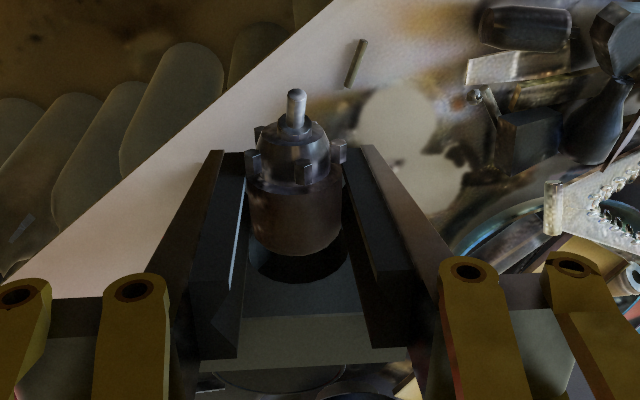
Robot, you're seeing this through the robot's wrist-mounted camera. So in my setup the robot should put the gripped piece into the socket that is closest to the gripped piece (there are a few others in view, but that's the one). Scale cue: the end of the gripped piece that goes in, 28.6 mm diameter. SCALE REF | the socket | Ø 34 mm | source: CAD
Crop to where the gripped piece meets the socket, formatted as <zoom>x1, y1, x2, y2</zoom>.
<zoom>150, 0, 490, 340</zoom>
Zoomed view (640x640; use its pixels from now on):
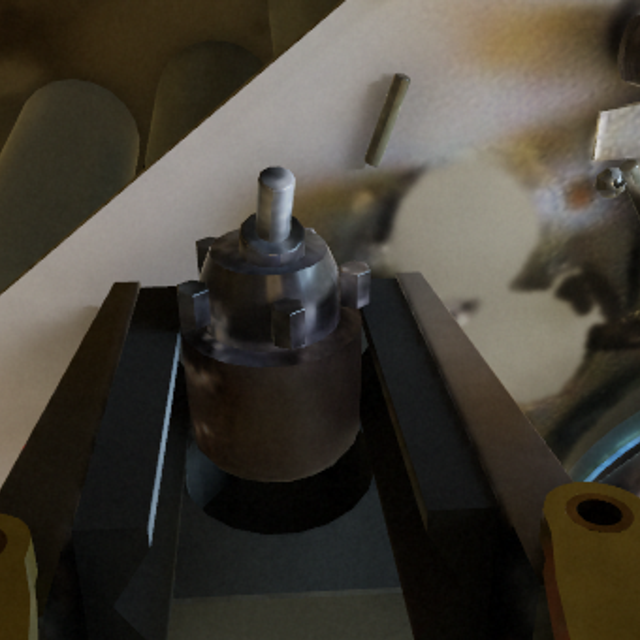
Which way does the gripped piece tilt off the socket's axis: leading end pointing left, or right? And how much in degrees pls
left, 0.4 degrees
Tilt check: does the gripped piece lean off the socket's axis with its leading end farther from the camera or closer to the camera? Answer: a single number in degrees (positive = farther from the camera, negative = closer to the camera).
-4.4
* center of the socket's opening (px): (279, 461)
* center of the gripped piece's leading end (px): (276, 433)
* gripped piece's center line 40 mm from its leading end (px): (267, 219)
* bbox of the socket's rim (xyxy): [183, 400, 375, 534]
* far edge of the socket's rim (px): (276, 400)
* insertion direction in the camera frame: [0.01, 0.79, 0.62]
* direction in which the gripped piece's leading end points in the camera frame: [0.01, 0.83, 0.55]
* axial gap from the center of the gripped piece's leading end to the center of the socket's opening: 6.8 mm
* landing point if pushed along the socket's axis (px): (277, 461)
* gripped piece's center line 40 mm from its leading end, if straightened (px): (266, 228)
